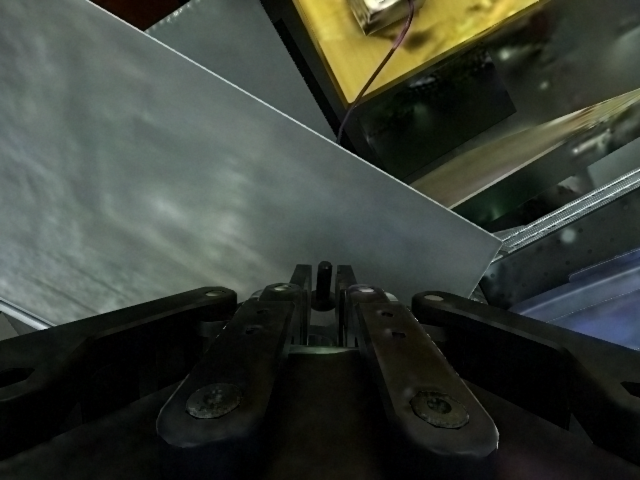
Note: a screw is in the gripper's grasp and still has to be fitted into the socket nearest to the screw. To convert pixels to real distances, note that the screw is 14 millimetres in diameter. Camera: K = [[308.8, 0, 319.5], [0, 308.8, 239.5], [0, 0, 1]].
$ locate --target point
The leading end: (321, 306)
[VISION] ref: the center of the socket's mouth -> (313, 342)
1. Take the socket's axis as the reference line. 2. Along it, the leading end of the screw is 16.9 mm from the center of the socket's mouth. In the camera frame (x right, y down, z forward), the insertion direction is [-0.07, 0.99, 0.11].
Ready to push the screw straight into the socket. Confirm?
No. Tilt the screw's tail end 18° away from the viewer, pivoting on its leading end. Move the screw 2.3 mm to the left. Then guide it straight in.
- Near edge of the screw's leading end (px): (321, 314)
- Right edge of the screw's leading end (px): (334, 307)
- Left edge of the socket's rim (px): (295, 341)
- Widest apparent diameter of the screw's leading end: 26 px
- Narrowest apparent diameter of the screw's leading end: 16 px
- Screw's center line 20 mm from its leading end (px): (324, 267)
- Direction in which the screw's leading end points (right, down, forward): [-0.06, 0.91, 0.41]
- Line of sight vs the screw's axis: 53°
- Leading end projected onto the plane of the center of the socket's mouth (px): (319, 343)
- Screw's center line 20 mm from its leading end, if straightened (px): (325, 262)
